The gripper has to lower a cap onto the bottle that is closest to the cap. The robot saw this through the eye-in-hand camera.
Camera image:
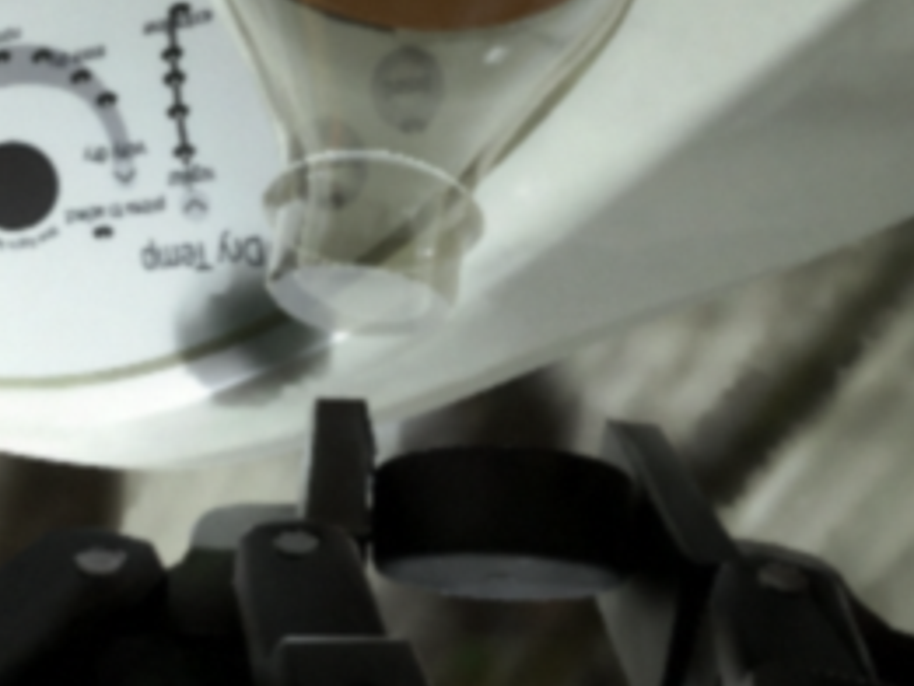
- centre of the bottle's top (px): (359, 303)
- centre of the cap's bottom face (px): (500, 479)
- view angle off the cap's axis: 75°
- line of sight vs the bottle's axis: 67°

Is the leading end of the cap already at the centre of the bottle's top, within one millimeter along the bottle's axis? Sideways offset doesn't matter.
no
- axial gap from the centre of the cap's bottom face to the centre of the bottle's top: 22 mm
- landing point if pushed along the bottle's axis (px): (515, 311)

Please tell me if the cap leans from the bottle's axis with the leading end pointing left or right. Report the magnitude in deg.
4° left

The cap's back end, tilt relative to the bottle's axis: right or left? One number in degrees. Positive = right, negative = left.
4

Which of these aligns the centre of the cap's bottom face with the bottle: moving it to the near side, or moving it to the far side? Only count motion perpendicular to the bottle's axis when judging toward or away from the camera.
far side

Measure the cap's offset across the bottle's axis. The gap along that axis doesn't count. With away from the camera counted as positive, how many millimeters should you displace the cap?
3 mm
